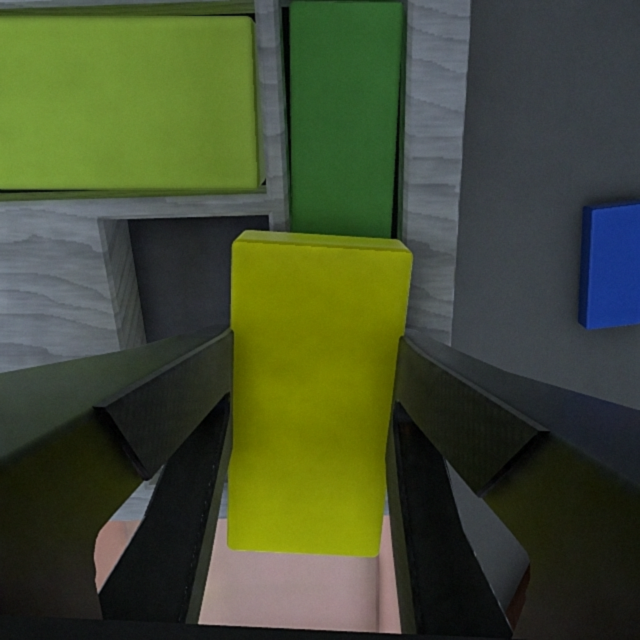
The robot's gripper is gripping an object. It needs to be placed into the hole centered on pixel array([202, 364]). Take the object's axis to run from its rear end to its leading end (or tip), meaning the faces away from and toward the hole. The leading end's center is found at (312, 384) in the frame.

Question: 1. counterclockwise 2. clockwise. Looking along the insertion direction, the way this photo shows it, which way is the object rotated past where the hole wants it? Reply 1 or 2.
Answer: 2
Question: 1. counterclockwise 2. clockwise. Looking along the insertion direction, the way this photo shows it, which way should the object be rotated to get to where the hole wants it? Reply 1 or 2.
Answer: 1
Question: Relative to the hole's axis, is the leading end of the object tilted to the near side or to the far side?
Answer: Far side
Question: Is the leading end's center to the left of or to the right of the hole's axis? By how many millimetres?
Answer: Right, 22 mm
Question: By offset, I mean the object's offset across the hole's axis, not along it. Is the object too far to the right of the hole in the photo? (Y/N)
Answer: Y
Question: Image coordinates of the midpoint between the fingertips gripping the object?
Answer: (314, 355)
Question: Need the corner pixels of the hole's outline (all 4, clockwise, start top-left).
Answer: (98, 218), (270, 212), (288, 485), (146, 488)
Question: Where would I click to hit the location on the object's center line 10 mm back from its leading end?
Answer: (312, 407)
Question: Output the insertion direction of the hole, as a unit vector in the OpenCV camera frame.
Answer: [0.01, -0.36, 0.93]
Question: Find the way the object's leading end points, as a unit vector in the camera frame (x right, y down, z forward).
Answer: [0.00, -0.29, 0.96]
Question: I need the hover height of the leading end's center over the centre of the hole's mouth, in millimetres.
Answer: 8 mm
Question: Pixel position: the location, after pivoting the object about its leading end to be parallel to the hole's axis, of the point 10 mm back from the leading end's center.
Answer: (311, 411)
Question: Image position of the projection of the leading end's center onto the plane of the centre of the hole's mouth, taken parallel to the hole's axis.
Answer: (313, 366)
